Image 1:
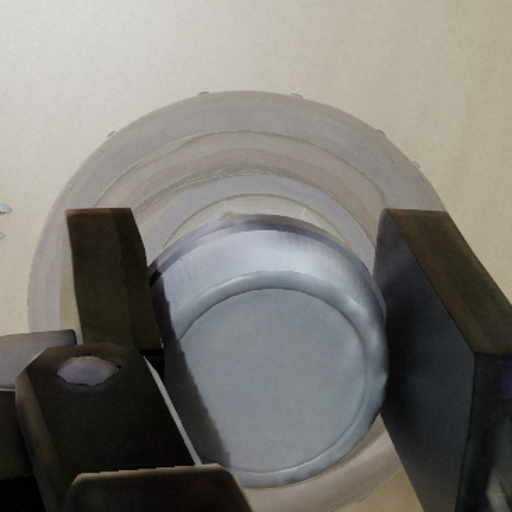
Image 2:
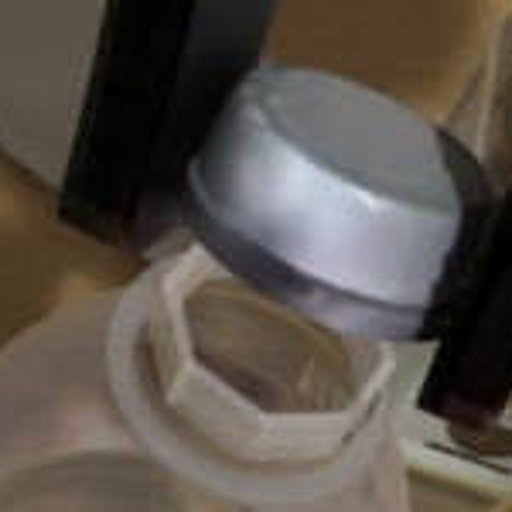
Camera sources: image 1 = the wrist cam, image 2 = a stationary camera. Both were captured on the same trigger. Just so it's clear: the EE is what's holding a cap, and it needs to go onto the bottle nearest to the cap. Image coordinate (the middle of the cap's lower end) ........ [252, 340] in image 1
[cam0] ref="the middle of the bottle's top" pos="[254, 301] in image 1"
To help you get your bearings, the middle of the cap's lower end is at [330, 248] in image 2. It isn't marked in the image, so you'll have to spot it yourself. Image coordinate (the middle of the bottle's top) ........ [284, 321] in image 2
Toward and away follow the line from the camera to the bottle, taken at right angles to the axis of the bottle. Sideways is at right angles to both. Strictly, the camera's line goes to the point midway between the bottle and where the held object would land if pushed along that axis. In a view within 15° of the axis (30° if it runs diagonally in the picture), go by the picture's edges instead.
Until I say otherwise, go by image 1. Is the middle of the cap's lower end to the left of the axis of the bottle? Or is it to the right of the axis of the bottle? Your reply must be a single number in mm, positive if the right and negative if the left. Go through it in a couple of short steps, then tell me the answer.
Lower end at [252, 340], bottle at [254, 301]
Gap along the axis ≈ 7.4 mm
Pushed straight on, it lands at [251, 340]
Its miss has a component of 3.7 px to the left
Scale that way ≈ 8.67 px/mm
Offset = 3.7 / 8.67 = 0.4 mm
So: -0.4
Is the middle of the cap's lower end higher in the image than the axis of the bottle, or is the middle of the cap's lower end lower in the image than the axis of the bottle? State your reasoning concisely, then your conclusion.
Lower end at [252, 340], bottle at [254, 301]
Gap along the axis ≈ 7.4 mm
Pushed straight on, it lands at [251, 340]
Its miss has a component of 39.2 px toward the bottom of the picture
Scale that way ≈ 8.55 px/mm
Offset = 39.2 / 8.55 = 4.6 mm
So: Lower
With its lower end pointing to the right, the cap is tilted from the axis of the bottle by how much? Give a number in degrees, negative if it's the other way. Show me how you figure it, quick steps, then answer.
Lower end at [252, 340]
10 mm back along its center line: [265, 377]
If it were straight, that would be at [253, 341]
The difference has a component of 11.8 px to the right
At about 9.62 px/mm, that's 11.8 / 9.62 = 1.2 mm
Its tail end leans asin(1.2 / 10) = 7° that way, so its lower end points to the left
So: -7
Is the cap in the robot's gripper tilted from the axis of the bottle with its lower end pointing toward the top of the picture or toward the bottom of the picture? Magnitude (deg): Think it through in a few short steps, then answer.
Lower end at [252, 340]
10 mm back along its center line: [265, 377]
If it were straight, that would be at [253, 341]
The difference has a component of 36.0 px toward the bottom of the picture
At about 9.49 px/mm, that's 36.0 / 9.49 = 3.8 mm
Its tail end leans asin(3.8 / 10) = 22° that way, so its lower end points toward the top of the picture
So: Up, 22 degrees
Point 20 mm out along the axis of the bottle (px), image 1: [257, 297]
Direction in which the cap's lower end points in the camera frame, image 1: [0.03, -0.33, 0.94]
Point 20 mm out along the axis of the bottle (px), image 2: [355, 188]
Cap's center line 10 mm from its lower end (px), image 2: [369, 151]
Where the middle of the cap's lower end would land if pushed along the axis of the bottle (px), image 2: [306, 293]
